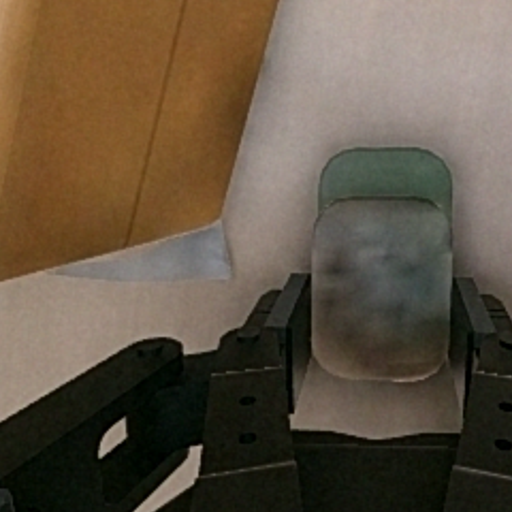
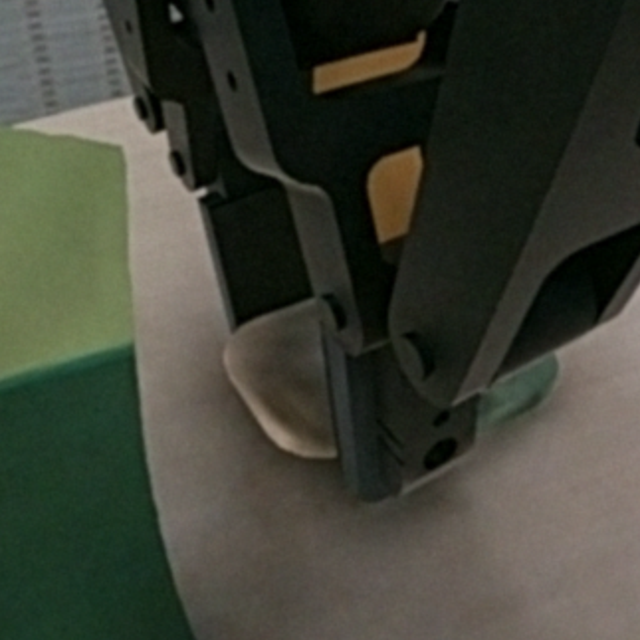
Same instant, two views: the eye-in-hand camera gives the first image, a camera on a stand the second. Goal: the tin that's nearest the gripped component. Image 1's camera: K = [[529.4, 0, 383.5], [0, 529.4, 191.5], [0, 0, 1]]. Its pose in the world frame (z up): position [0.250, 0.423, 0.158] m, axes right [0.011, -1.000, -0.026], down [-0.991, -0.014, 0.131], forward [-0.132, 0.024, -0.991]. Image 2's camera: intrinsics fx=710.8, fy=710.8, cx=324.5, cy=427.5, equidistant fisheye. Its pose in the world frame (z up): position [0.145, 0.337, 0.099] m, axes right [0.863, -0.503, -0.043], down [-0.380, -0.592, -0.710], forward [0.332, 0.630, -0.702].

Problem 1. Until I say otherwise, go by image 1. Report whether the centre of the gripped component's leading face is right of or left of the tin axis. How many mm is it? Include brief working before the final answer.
Leading end at (380, 287), tin at (383, 239)
Gap along the axis ≈ 5.4 mm
Pushed straight on, it lands at (381, 281)
Its miss has a component of 2.5 px left
Scale that way ≈ 3.41 px/mm
Offset = 2.5 / 3.41 = 0.7 mm
Final answer: Left, 0.7 mm
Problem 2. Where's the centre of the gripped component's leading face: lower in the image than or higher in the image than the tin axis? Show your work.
Leading end at (380, 287), tin at (383, 239)
Gap along the axis ≈ 5.4 mm
Pushed straight on, it lands at (381, 281)
Its miss has a component of 42.4 px down in the image
Scale that way ≈ 3.32 px/mm
Offset = 42.4 / 3.32 = 12.8 mm
Final answer: Lower
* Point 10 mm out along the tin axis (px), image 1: (382, 247)
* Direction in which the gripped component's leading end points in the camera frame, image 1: [0.01, -0.13, 0.99]
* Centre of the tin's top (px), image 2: (424, 359)
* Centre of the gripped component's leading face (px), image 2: (371, 358)
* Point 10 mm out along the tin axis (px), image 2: (427, 319)
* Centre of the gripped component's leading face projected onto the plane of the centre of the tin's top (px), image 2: (371, 379)
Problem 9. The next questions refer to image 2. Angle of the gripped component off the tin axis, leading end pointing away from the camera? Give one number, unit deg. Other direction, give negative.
1
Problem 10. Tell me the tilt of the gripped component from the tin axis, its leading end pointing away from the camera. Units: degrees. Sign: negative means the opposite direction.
1
